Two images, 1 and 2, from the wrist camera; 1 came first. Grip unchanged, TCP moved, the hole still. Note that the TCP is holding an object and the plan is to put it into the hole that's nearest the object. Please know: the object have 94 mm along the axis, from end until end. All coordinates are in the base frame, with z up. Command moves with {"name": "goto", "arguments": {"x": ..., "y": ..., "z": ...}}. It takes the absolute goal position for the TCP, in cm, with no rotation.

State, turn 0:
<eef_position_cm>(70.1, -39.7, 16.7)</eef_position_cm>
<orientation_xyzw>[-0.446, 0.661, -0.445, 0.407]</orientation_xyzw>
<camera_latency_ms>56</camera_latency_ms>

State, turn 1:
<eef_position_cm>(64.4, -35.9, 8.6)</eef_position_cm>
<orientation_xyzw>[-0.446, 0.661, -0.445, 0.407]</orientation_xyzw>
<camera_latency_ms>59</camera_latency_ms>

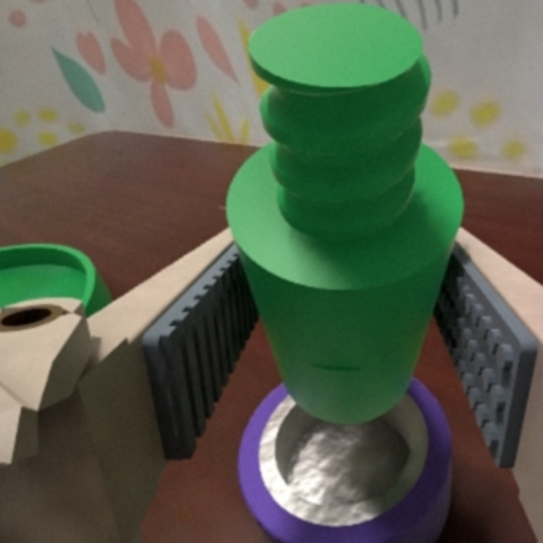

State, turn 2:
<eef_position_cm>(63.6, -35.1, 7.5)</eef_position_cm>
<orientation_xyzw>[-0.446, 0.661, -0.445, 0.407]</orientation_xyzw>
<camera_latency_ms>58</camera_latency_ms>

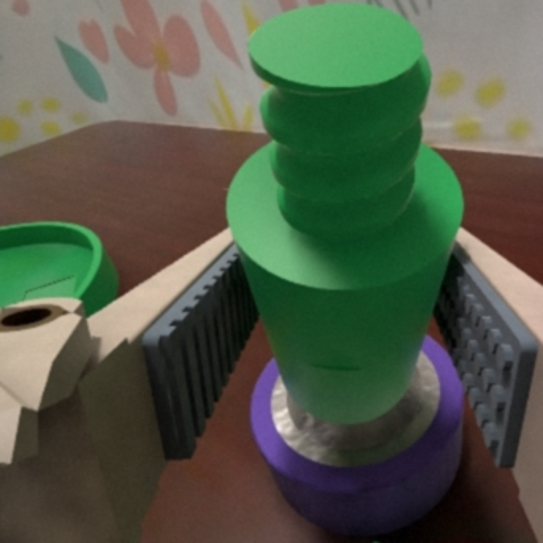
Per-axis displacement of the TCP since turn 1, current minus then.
(-0.8, 0.8, -1.1)
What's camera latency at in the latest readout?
58 ms
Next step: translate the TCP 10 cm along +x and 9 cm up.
{"name": "goto", "arguments": {"x": 73.6, "y": -35.1, "z": 16.5}}
